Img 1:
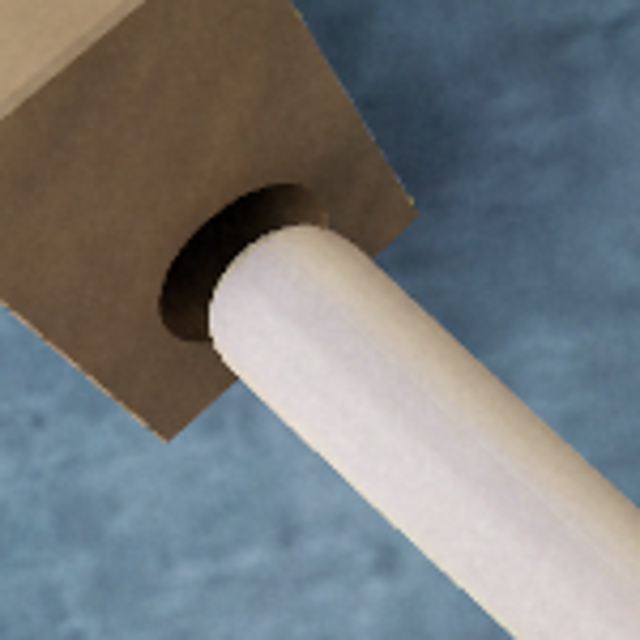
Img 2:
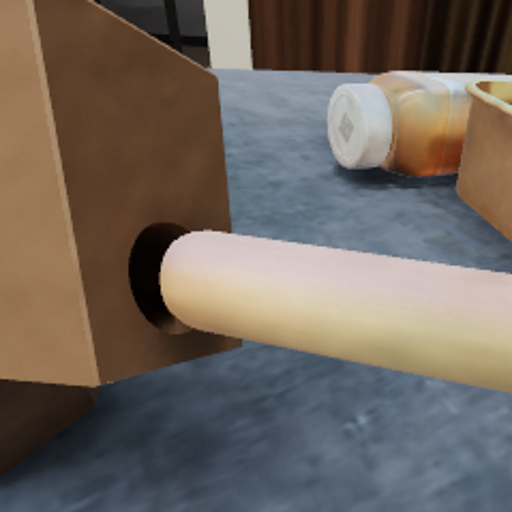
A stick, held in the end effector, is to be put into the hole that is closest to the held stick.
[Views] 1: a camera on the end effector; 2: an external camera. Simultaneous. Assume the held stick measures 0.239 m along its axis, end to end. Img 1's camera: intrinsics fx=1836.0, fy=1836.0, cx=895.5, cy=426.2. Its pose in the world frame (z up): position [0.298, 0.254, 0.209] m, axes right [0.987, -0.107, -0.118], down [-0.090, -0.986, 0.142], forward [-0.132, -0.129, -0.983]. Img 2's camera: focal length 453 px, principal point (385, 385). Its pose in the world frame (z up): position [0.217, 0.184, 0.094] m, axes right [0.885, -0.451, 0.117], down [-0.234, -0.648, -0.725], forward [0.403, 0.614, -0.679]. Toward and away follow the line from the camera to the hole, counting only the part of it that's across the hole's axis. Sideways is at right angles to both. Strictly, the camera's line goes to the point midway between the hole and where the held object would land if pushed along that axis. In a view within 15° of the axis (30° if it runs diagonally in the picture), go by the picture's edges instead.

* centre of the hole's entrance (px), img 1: (246, 264)
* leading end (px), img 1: (255, 271)
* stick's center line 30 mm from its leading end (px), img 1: (501, 492)
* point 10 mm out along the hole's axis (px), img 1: (319, 332)
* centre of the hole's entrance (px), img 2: (175, 279)
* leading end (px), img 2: (182, 277)
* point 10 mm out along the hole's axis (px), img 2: (229, 279)
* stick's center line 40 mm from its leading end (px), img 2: (430, 319)
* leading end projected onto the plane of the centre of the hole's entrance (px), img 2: (175, 277)
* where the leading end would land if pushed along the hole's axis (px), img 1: (245, 262)
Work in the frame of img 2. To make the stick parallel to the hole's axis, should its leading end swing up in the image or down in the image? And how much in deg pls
down, 8 degrees
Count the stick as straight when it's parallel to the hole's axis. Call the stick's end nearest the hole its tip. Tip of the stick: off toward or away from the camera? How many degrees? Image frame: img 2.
Toward, 2°
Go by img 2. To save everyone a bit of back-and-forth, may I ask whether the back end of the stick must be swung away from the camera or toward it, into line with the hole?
Toward
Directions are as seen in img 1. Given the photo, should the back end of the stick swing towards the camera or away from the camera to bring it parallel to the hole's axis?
towards
